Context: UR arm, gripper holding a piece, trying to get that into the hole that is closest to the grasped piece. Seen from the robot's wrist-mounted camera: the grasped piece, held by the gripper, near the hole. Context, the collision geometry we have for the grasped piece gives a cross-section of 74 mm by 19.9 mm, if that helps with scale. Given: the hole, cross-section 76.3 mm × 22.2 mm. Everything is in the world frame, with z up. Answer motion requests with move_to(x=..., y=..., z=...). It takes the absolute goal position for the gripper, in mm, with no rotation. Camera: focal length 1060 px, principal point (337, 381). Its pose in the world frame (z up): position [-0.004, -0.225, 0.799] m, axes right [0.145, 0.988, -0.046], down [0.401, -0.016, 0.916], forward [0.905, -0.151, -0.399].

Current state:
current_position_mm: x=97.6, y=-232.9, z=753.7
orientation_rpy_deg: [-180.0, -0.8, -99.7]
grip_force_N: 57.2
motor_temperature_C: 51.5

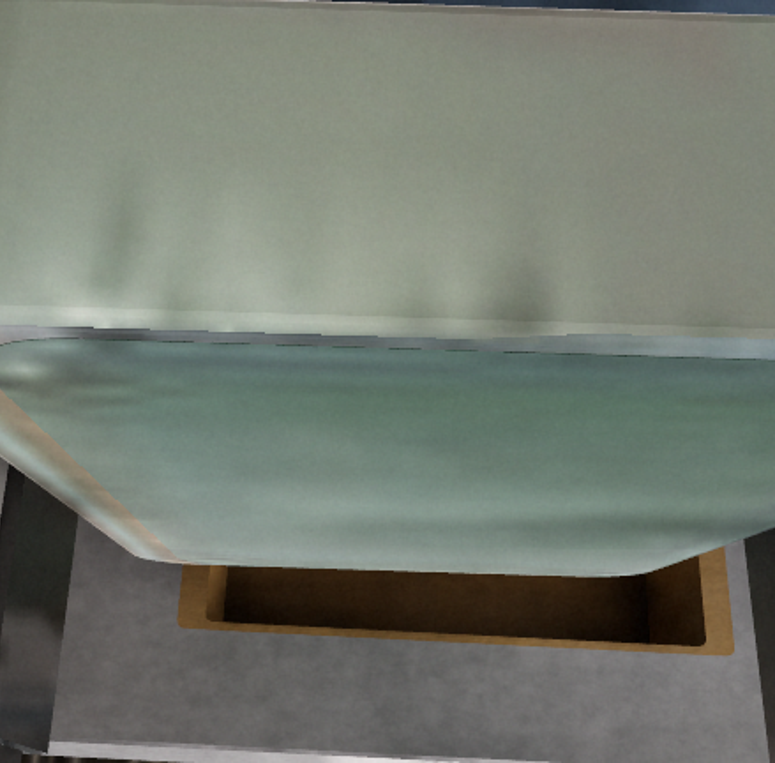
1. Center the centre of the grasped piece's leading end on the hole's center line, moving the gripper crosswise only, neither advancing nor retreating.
move_to(x=99.4, y=-222.1, z=760.1)

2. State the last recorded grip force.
57.2 N
